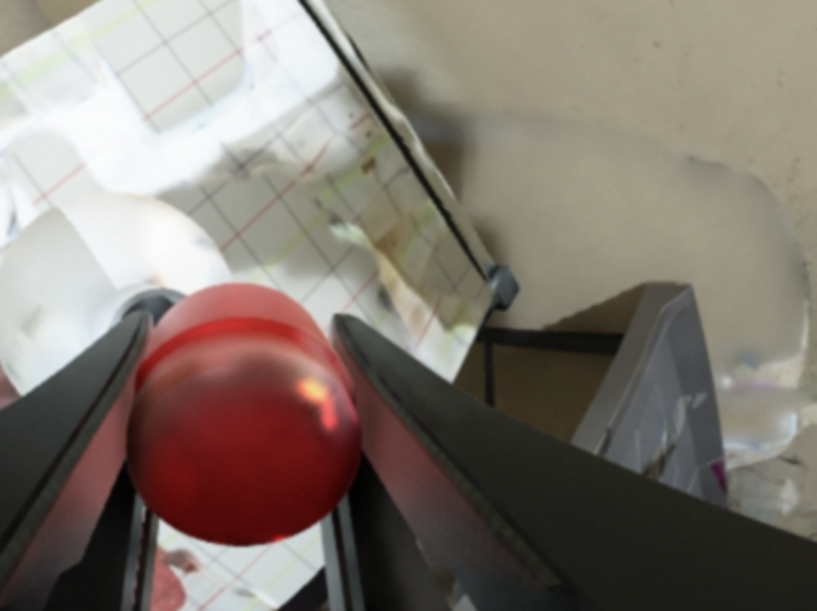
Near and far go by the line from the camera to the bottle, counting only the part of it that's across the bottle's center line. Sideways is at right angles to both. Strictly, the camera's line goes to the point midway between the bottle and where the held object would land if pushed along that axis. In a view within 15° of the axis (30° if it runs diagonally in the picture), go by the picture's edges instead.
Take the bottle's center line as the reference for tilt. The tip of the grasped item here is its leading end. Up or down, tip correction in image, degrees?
Down 18°
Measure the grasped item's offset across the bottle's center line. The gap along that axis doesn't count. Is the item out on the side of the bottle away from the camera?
Yes
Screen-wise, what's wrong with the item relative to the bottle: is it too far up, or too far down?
It's too far up on the screen.
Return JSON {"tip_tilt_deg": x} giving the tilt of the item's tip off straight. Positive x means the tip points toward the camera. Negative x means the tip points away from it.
{"tip_tilt_deg": -16}
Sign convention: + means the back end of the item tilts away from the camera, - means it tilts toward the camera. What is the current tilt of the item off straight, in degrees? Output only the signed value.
-16
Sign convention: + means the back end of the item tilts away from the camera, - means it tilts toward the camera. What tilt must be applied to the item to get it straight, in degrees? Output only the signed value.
+16
